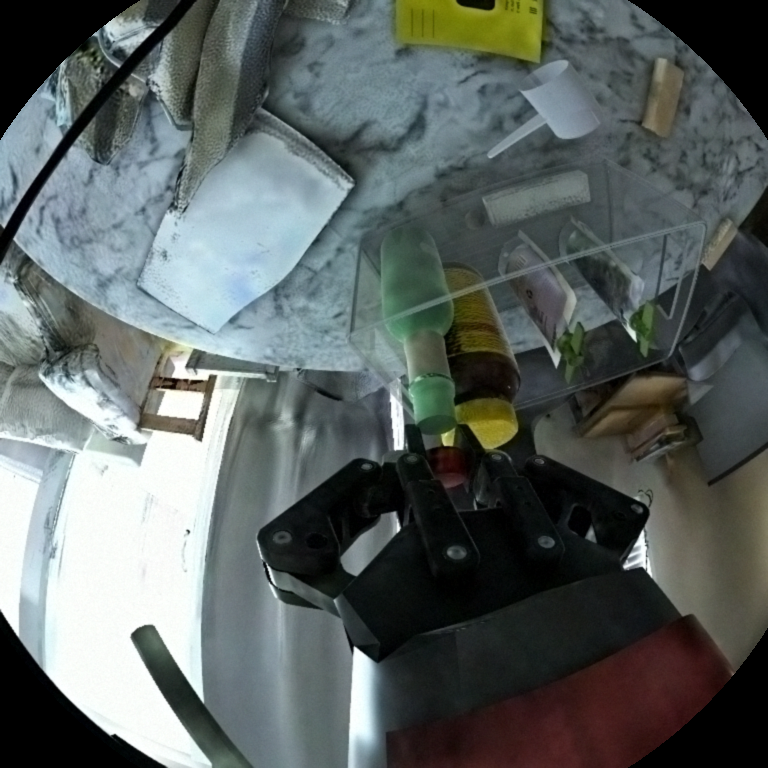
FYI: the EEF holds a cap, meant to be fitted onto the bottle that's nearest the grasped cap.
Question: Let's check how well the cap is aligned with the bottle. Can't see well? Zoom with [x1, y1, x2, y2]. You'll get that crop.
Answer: [380, 400, 500, 520]
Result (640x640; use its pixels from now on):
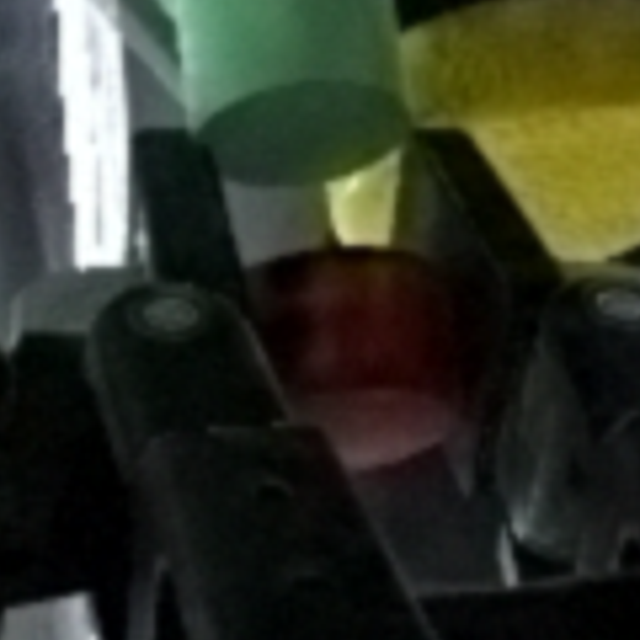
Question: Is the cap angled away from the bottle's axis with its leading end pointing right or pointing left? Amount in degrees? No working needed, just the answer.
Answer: 0°
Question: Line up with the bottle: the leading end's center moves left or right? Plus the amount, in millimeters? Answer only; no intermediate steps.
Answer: Right, 0.1 mm
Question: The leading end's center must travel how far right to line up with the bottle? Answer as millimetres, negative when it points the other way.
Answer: 0.1
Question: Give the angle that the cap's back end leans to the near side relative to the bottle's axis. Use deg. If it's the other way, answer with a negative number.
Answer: 3
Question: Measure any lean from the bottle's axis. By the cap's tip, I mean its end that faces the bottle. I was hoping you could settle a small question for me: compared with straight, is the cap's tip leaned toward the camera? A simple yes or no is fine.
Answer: No
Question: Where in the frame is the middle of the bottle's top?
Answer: (302, 138)
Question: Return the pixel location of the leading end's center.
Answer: (321, 303)
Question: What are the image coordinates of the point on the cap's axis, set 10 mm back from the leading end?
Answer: (333, 401)
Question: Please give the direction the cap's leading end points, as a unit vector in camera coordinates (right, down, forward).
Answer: [-0.02, -0.78, 0.63]
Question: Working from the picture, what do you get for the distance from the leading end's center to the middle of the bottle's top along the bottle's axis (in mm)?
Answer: 16.6 mm
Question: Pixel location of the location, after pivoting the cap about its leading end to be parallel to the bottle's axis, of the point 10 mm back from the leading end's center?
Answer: (333, 403)
